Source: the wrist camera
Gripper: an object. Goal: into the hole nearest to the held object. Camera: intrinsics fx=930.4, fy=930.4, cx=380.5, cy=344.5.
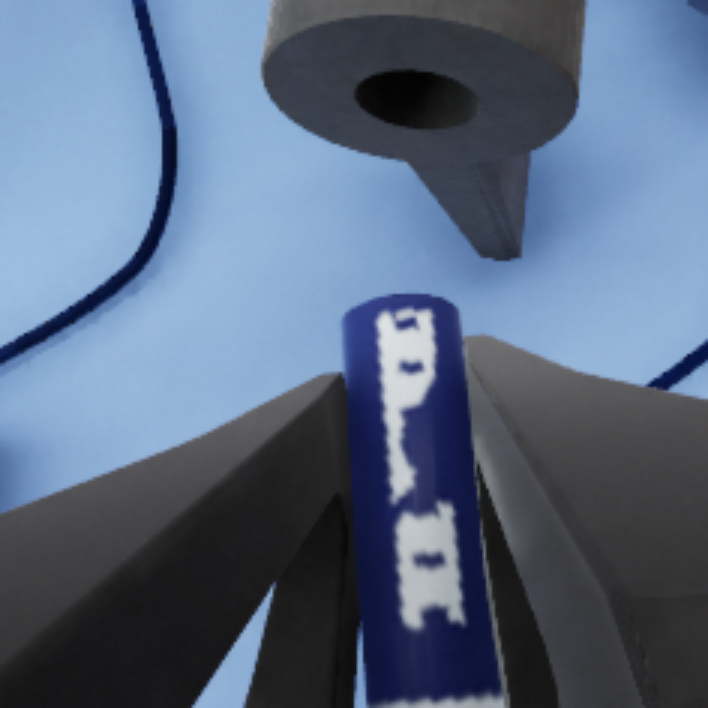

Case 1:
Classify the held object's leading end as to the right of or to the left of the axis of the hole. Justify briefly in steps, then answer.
Leading end at (398, 309), hole at (417, 101)
Gap along the axis ≈ 25.5 mm
Pushed straight in, it lands at (423, 105)
Its miss has a component of 6.3 px right
Scale that way ≈ 8.3 px/mm
Offset = 6.3 / 8.3 = 0.8 mm
So: Right
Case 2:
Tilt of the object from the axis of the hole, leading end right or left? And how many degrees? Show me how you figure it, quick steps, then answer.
Leading end at (398, 309)
30 mm back along its center line: (424, 573)
If it were straight, that would be at (367, 574)
The difference has a component of 54.7 px right
At about 9.42 px/mm, that's 54.7 / 9.42 = 5.8 mm
Its rear end leans asin(5.8 / 30) = 11° that way, so its leading end points left
So: Left, 11°
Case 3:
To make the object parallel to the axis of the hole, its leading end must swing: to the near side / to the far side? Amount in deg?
Near side, 10°
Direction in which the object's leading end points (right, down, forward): [-0.08, -0.93, 0.37]
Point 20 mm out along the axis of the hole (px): (398, 260)
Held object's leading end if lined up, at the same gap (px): (392, 306)
